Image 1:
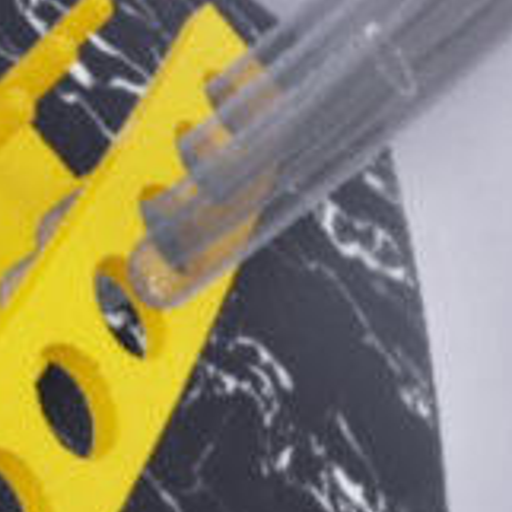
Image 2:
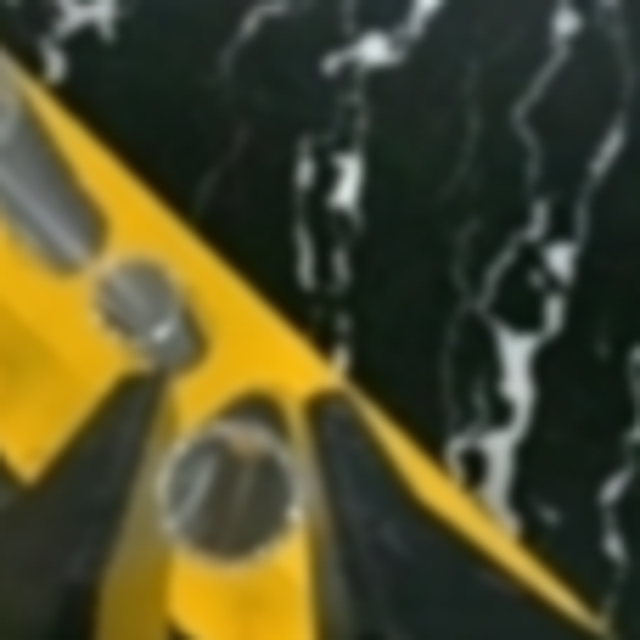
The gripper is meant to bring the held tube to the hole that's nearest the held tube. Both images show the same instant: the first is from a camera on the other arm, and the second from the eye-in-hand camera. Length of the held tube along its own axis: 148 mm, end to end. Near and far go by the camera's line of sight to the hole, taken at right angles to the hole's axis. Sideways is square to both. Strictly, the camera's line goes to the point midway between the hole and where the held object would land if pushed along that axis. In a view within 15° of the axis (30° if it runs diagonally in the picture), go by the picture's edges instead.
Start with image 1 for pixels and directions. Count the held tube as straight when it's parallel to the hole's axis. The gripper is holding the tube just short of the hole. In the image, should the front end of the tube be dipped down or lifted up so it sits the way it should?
up
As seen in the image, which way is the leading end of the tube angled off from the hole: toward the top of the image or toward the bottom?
bottom
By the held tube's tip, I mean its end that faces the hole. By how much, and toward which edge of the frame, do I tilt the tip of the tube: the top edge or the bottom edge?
2° toward the top edge
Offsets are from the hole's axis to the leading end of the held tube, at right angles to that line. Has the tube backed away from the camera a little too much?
Yes
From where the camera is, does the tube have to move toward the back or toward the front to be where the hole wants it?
front
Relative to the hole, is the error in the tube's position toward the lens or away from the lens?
Away from the lens
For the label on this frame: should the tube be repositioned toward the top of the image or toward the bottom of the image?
Bottom
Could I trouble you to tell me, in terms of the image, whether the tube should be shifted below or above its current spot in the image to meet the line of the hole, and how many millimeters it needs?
Below, 2 mm
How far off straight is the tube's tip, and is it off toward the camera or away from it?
2°, away from the camera
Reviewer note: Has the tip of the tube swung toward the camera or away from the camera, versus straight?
The tip has swung 2° away from the camera.
